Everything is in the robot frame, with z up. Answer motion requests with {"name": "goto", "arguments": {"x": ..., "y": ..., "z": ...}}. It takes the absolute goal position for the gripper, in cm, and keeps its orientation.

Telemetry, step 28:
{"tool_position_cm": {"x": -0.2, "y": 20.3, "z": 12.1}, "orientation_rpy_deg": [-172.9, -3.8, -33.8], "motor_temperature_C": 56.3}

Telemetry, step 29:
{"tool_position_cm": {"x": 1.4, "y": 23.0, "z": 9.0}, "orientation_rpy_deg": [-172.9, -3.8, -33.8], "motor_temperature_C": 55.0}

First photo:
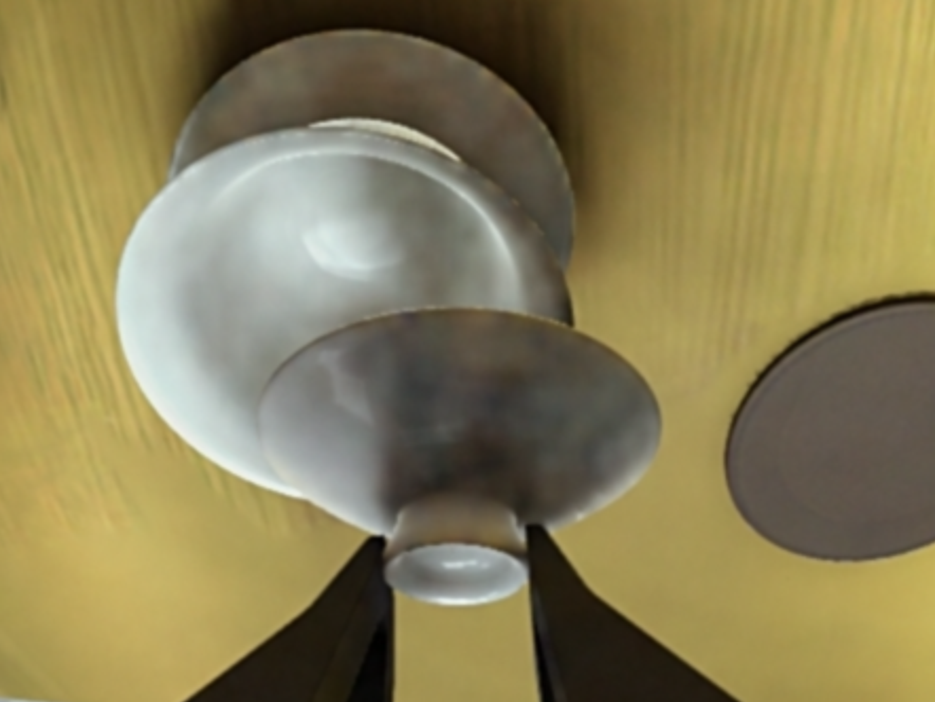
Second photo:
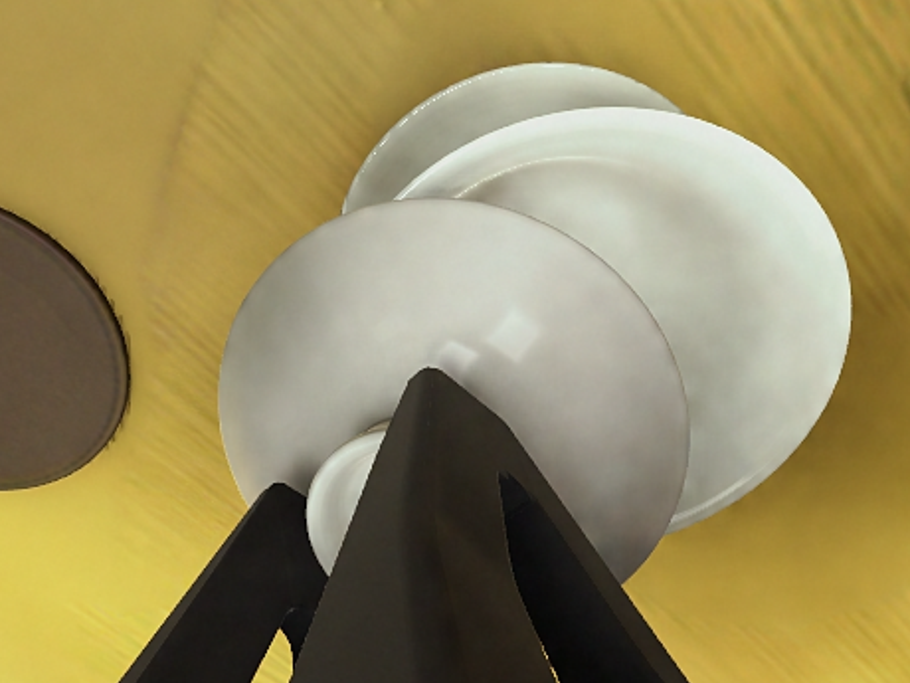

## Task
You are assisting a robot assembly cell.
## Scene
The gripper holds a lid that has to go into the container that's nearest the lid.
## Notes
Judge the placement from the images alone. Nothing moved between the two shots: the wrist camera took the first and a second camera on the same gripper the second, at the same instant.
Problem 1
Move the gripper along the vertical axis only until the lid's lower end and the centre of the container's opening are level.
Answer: {"name": "goto", "arguments": {"x": 1.4, "y": 23.0, "z": 7.9}}
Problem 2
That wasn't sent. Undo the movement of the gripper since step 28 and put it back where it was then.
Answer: {"name": "goto", "arguments": {"x": -0.2, "y": 20.3, "z": 12.1}}
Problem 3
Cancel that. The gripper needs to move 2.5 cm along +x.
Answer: {"name": "goto", "arguments": {"x": 3.9, "y": 23.0, "z": 9.0}}
